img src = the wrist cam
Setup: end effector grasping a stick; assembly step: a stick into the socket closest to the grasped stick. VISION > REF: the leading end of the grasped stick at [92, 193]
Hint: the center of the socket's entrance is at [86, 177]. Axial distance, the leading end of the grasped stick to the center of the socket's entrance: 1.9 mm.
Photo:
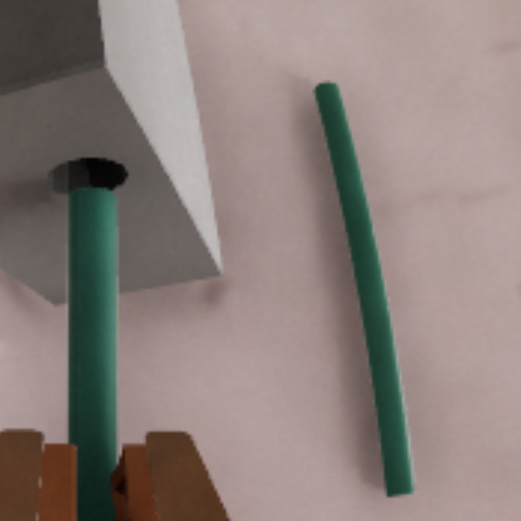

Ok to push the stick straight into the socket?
No. Tilt the stick's tail end 5° to the right and 8° nearer to the camera, pivoting on its leading end. Then push it straight in.
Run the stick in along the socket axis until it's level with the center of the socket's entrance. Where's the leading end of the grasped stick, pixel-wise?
[90, 177]
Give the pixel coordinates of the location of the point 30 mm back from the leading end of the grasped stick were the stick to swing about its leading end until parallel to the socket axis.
[118, 489]
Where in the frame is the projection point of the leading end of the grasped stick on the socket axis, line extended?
[88, 194]
